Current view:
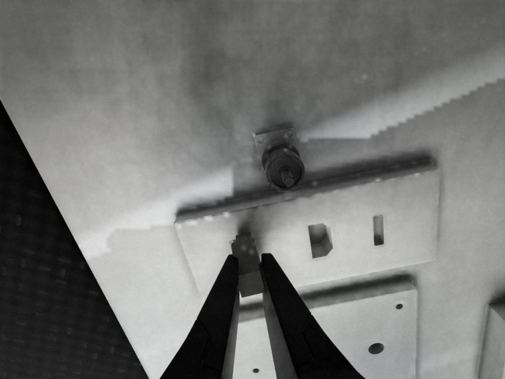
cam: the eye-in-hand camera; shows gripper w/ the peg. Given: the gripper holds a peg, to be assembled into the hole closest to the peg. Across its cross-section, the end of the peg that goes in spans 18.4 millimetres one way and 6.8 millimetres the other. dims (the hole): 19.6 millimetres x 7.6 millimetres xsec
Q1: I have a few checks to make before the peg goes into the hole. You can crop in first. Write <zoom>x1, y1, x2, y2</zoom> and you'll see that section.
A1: <zoom>190, 170, 330, 310</zoom>
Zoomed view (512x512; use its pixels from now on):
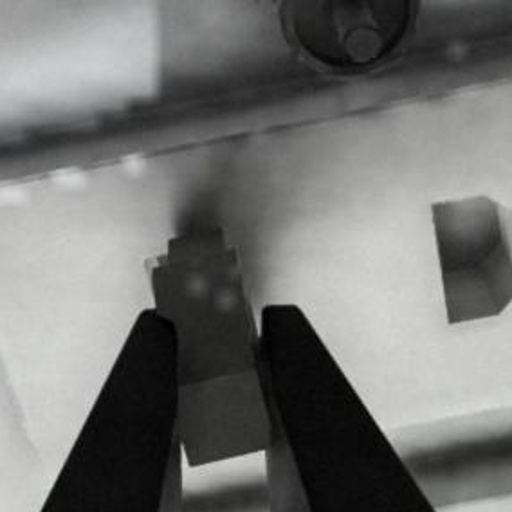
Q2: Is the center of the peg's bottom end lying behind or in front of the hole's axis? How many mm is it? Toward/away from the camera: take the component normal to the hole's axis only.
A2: in front, 4.6 mm
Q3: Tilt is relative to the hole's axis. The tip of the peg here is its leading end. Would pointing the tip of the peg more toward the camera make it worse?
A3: No
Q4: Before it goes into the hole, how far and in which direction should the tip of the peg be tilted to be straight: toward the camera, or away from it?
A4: 8° toward the camera
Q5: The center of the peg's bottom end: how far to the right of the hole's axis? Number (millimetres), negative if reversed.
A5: 3.0
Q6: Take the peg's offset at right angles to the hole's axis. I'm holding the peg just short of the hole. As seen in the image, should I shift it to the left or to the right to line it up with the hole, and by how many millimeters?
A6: To the left, 3.0 mm
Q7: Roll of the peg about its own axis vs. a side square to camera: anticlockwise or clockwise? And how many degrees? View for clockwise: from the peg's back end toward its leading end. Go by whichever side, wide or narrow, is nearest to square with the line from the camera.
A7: anticlockwise, 9°
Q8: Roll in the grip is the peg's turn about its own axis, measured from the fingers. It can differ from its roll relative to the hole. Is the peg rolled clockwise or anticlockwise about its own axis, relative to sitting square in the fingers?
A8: anticlockwise
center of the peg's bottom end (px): (212, 298)
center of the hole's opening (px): (189, 315)
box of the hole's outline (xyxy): [143, 247, 234, 380]
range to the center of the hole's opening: 15.1 cm
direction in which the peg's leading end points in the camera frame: [-0.05, -0.30, 0.95]
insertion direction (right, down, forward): [-0.05, -0.42, 0.91]
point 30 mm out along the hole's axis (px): (194, 492)
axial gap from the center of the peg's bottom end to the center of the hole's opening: 2.9 mm
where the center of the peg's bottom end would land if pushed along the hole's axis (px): (211, 284)
